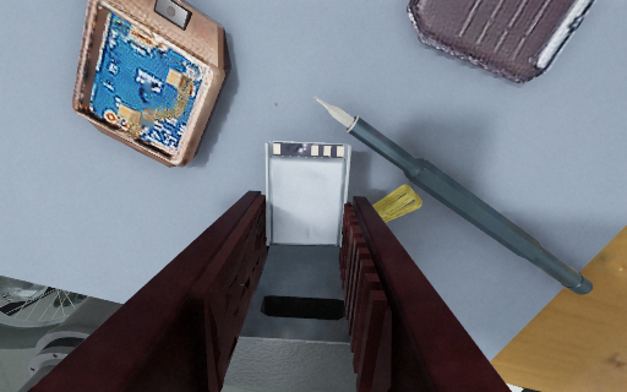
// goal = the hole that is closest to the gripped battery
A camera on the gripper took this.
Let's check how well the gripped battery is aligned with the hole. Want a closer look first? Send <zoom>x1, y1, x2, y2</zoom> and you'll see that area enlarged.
<zoom>170, 110, 410, 350</zoom>
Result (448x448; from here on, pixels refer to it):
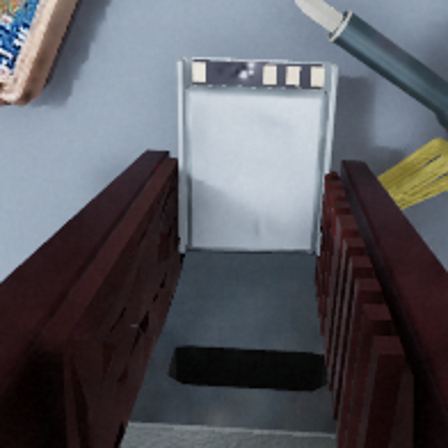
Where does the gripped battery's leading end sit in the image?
(251, 252)
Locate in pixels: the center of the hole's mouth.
(248, 367)
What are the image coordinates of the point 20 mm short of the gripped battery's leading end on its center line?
(255, 134)
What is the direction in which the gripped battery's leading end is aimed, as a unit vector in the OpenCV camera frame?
[-0.04, 0.96, 0.28]
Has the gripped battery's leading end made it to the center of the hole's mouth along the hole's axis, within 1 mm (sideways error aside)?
no
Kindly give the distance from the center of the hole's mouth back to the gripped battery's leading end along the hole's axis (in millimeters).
21.0
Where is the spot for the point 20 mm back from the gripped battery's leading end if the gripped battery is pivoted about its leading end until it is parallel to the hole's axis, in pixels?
(255, 139)
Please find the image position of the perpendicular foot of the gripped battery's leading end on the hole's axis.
(251, 270)
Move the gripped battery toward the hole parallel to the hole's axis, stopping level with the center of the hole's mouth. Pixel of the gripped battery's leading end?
(248, 346)
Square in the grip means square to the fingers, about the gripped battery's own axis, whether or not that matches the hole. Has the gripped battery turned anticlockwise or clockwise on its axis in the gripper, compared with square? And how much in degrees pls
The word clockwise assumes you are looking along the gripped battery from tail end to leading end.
2 degrees anticlockwise
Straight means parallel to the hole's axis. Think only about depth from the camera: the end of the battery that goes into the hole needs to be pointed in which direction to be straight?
Away from the camera
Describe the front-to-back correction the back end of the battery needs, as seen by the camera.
Leaning toward the camera
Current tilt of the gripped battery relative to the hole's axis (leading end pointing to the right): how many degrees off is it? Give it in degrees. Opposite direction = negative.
0
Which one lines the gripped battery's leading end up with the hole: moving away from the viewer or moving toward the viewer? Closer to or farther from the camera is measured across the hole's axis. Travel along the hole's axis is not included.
toward
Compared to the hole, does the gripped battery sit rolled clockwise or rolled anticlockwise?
anticlockwise
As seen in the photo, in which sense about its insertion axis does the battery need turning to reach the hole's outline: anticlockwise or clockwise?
clockwise
